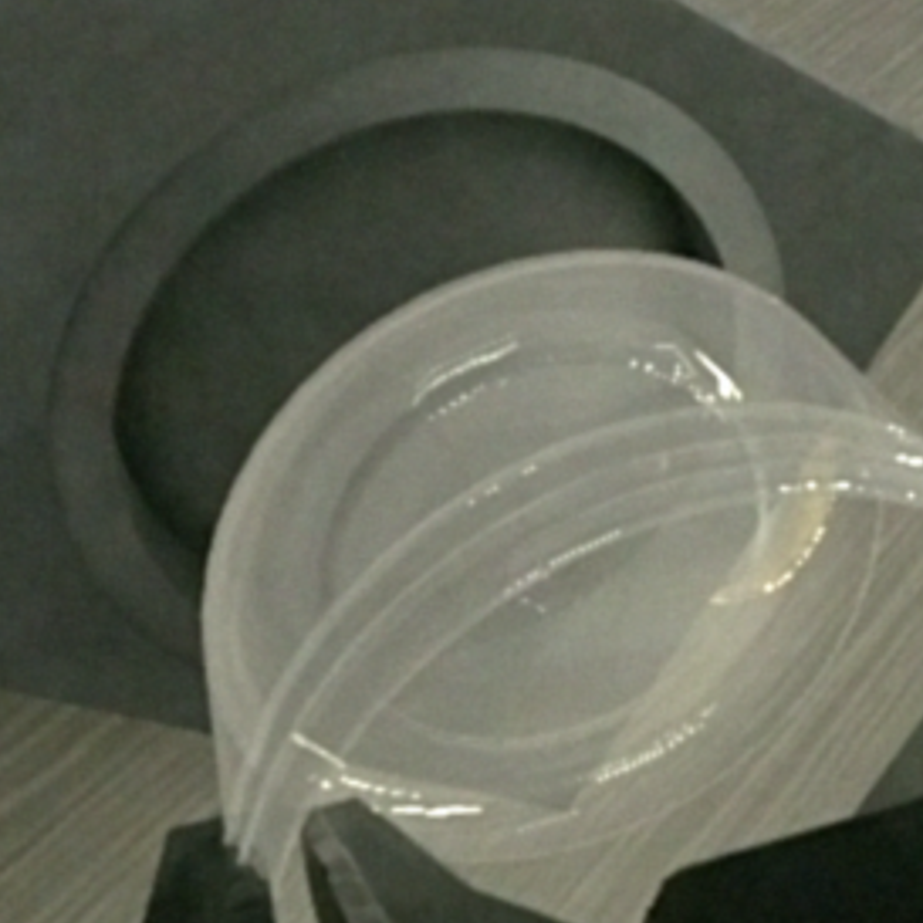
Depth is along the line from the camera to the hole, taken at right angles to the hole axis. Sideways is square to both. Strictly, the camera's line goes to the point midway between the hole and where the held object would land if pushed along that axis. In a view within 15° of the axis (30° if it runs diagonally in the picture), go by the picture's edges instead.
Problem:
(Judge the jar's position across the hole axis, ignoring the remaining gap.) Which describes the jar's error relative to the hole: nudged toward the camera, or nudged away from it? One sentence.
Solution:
It's nudged away from the camera.
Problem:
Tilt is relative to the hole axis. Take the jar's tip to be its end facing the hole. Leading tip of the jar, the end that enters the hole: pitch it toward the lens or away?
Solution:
Toward the lens
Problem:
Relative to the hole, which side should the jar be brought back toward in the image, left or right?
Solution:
Left
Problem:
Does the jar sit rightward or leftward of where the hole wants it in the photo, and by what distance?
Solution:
Rightward, 4.1 mm
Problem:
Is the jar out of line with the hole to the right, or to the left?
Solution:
right
